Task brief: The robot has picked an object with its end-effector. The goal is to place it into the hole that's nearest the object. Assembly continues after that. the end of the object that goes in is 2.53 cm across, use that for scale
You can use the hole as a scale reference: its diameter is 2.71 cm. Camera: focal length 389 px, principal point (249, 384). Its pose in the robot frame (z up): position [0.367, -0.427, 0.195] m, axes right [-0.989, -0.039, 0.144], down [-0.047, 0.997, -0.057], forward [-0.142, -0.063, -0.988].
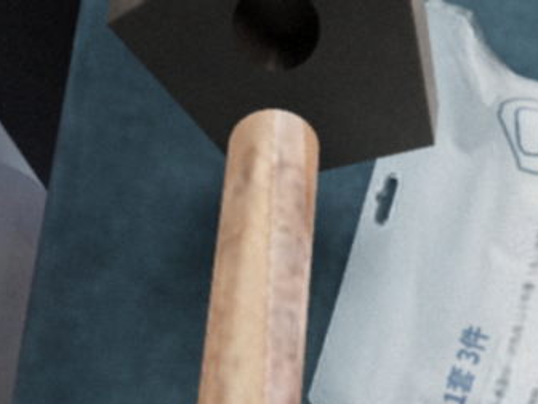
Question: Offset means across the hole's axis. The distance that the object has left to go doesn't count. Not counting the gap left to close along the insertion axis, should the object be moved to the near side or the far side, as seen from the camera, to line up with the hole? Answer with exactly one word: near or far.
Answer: far
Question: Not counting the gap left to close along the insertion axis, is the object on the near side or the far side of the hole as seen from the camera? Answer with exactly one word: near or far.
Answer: near
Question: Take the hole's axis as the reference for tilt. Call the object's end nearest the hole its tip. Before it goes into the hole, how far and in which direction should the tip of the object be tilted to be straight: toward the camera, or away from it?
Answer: 6° toward the camera
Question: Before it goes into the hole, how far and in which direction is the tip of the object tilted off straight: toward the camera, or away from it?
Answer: 6° away from the camera
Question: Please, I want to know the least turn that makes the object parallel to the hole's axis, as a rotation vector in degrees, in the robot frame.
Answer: [-6, 1, -1]
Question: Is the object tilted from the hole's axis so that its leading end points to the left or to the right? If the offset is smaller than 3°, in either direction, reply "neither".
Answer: neither
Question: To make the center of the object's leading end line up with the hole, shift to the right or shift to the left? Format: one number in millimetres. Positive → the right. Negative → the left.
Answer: -3.8
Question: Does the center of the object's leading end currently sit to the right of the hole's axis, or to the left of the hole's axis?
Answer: right
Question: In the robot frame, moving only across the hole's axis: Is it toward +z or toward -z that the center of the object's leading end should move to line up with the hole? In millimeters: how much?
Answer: 6.9 mm -z
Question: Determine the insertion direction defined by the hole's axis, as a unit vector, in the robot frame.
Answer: [-0.09, -1.00, 0.00]
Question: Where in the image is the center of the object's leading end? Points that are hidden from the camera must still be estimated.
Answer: (274, 143)
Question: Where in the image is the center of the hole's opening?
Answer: (275, 32)
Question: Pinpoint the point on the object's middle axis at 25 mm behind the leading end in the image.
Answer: (266, 223)
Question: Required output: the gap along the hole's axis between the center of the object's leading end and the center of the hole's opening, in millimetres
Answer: 40.5
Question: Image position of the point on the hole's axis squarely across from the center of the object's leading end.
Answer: (259, 156)
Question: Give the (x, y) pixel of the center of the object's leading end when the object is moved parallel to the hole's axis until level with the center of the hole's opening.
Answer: (290, 12)
